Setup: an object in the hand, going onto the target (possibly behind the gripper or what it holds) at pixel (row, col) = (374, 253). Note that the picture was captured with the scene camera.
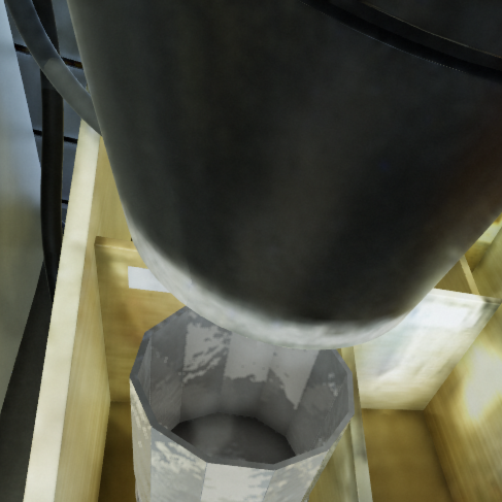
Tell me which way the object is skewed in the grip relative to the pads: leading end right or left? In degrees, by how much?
1° left
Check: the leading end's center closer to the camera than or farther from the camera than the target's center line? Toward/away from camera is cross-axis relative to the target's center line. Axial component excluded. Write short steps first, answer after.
Leading end at (289, 232), target at (253, 374)
Gap along the axis ≈ 36.3 mm
Pushed straight on, it lands at (255, 367)
Its miss has a component of 7.2 px farther from the camera
Scale that way ≈ 3.28 px/mm
Offset = 7.2 / 3.28 = 2.2 mm
Answer: farther
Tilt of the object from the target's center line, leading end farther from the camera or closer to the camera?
farther
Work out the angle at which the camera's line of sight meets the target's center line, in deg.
41
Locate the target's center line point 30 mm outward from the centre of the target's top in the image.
(279, 268)
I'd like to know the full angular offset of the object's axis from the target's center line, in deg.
8
